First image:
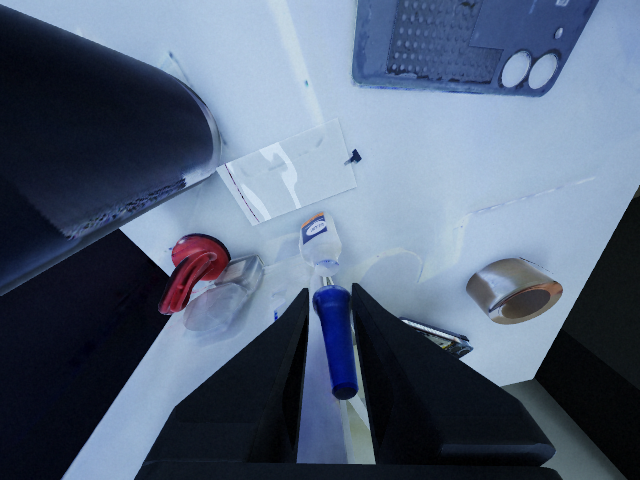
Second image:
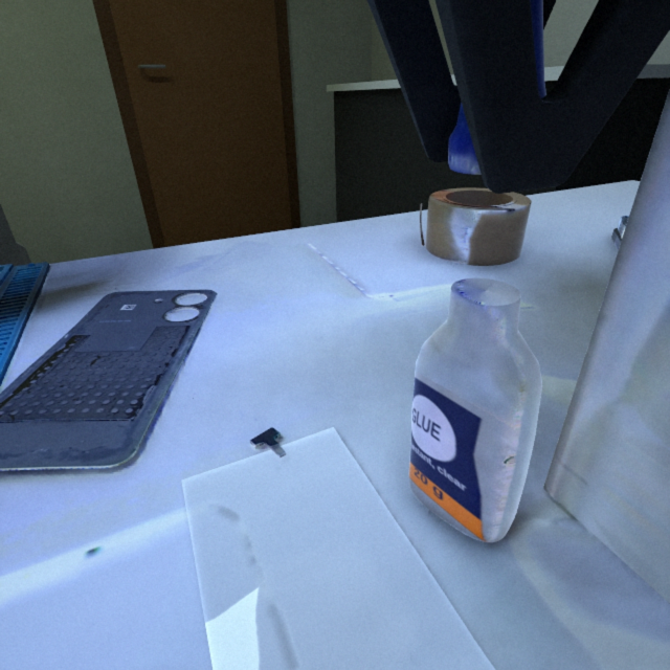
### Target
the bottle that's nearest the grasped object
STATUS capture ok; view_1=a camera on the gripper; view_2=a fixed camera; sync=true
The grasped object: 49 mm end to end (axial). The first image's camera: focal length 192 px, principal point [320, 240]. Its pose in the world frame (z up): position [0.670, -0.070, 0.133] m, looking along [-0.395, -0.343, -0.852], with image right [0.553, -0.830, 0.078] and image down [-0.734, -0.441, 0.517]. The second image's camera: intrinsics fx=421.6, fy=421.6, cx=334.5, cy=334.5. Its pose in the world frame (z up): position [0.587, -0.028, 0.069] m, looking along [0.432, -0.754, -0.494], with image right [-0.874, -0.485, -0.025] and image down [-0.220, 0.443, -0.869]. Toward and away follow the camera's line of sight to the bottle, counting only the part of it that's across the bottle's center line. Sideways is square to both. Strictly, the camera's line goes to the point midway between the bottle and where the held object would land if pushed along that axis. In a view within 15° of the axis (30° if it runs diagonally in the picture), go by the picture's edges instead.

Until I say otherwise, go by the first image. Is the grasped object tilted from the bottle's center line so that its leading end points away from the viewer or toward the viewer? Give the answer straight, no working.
away
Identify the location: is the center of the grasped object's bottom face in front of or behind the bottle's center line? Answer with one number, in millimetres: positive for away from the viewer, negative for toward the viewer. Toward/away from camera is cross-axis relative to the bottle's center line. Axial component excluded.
-2.1
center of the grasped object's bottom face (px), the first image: [331, 299]
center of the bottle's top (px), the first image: [327, 268]
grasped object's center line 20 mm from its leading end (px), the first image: [336, 327]
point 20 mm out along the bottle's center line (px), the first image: [330, 288]
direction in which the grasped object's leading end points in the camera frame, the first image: [-0.05, -0.42, 0.91]
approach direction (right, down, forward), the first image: [-0.08, -0.52, 0.85]
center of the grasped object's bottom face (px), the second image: [498, 162]
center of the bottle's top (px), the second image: [485, 290]
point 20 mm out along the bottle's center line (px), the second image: [498, 209]
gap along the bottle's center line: 30.3 mm
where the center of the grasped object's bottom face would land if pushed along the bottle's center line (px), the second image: [478, 292]
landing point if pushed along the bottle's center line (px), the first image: [326, 266]
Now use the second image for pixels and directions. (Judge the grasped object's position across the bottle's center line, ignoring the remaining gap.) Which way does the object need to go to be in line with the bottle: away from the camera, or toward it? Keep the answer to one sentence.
It needs to go away from the camera.
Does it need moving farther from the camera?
Yes.
